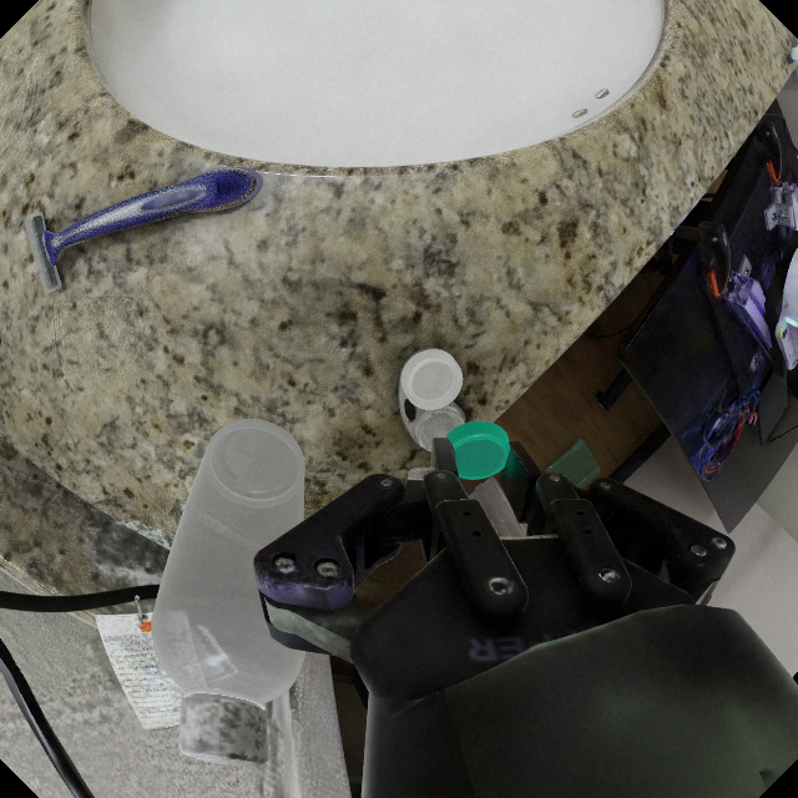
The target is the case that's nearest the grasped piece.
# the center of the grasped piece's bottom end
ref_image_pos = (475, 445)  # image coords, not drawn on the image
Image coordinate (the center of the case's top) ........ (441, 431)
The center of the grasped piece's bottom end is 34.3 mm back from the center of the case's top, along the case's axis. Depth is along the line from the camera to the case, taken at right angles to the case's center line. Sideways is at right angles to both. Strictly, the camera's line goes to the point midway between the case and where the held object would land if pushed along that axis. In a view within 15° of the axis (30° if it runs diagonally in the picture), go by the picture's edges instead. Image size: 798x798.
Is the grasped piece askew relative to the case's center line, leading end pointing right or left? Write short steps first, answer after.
Leading end at (475, 445)
10 mm back along its center line: (478, 461)
If it were straight, that would be at (483, 458)
The difference has a component of 6.6 px left
At about 2.26 px/mm, that's 6.6 / 2.26 = 2.9 mm
Its tail end leans asin(2.9 / 10) = 17° that way, so its leading end points right
=> Right
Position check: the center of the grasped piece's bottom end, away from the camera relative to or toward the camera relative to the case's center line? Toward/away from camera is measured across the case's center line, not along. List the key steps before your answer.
Leading end at (475, 445), case at (441, 431)
Gap along the axis ≈ 34.3 mm
Pushed straight on, it lands at (451, 409)
Its miss has a component of 14.0 px toward the camera
Scale that way ≈ 1.46 px/mm
Offset = 14.0 / 1.46 = 9.6 mm
=> Toward
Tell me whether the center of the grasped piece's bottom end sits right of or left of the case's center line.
Right
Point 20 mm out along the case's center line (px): (453, 453)
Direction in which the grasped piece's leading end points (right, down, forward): [0.04, -0.62, 0.79]
